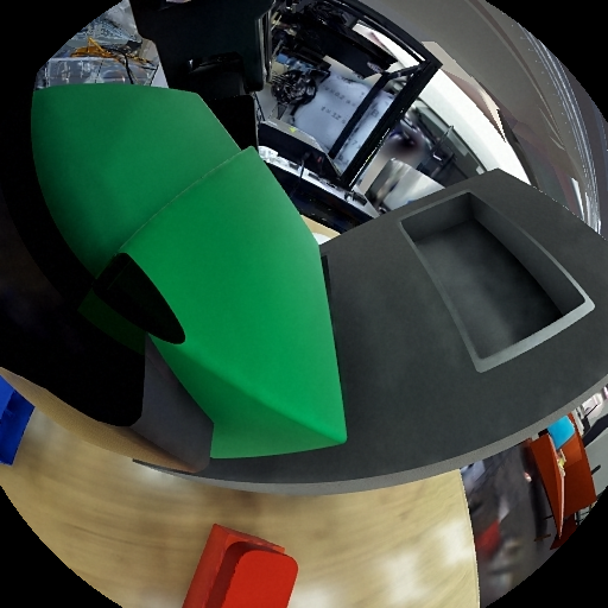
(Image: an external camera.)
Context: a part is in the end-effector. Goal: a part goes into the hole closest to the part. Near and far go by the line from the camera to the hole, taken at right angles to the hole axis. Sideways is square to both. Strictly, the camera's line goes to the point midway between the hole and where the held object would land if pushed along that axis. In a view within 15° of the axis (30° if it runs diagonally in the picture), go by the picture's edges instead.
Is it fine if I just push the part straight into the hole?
Not yet. Turn the part 3° clockwise, as seen from its tail end. Shift the part 3 mm toward the top of the picture and 18 mm away from the viewer. Then guide it straight in.
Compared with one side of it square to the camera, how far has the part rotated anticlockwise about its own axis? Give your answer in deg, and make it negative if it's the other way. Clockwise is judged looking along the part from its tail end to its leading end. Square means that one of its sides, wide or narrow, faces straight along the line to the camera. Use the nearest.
-35
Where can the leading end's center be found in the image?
[273, 329]
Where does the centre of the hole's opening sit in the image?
[288, 327]
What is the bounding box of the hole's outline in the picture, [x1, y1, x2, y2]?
[237, 254, 342, 425]
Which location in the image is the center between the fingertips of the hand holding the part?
[204, 291]
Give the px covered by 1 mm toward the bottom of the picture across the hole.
2.8
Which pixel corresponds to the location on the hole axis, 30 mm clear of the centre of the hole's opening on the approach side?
[231, 269]
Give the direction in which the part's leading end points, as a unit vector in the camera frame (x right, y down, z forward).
[0.50, 0.62, 0.60]
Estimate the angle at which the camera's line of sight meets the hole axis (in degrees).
52
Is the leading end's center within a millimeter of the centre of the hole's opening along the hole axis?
no
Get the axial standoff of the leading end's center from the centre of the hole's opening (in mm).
17
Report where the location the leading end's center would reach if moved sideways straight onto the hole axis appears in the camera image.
[258, 297]
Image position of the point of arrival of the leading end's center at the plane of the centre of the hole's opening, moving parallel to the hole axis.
[308, 361]
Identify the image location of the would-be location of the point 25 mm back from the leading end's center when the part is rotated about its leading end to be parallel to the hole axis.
[203, 260]
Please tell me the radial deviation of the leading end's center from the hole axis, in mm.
19
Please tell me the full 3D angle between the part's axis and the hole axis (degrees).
1
